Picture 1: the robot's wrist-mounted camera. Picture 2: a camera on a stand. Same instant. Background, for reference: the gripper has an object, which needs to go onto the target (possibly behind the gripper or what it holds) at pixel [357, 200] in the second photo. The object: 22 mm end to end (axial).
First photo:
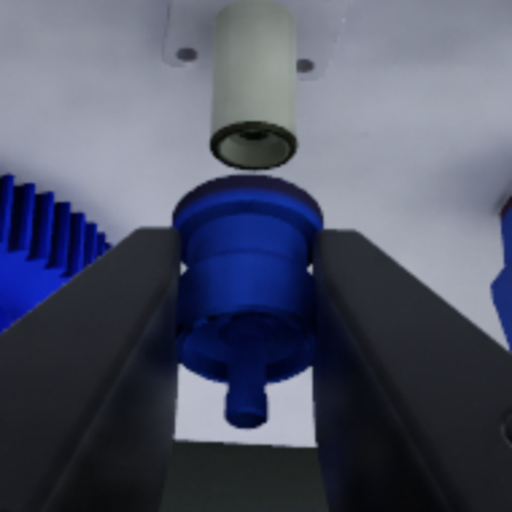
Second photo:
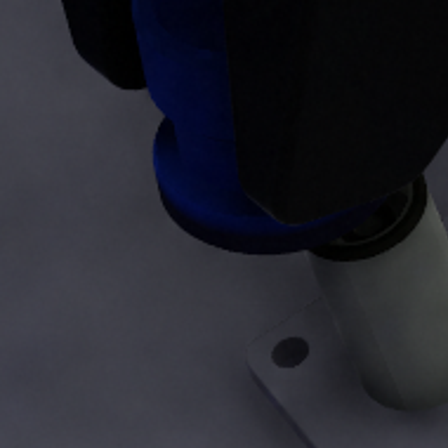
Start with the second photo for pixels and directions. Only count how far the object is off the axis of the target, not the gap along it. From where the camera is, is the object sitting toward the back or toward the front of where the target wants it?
front
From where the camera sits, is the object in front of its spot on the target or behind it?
in front
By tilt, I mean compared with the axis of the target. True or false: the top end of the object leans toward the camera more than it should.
False
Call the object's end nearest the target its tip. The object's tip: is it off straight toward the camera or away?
Toward, by 4°.
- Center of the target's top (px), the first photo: (253, 150)
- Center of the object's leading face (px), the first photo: (247, 217)
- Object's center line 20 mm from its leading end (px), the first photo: (245, 397)
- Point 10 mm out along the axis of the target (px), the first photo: (253, 242)
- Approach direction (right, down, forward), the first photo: [0.01, -0.89, 0.46]
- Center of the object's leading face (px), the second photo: (280, 177)
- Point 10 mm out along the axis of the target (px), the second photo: (312, 93)
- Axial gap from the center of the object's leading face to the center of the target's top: 5.4 mm
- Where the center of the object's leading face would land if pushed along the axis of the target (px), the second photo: (304, 234)
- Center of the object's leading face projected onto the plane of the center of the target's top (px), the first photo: (247, 170)
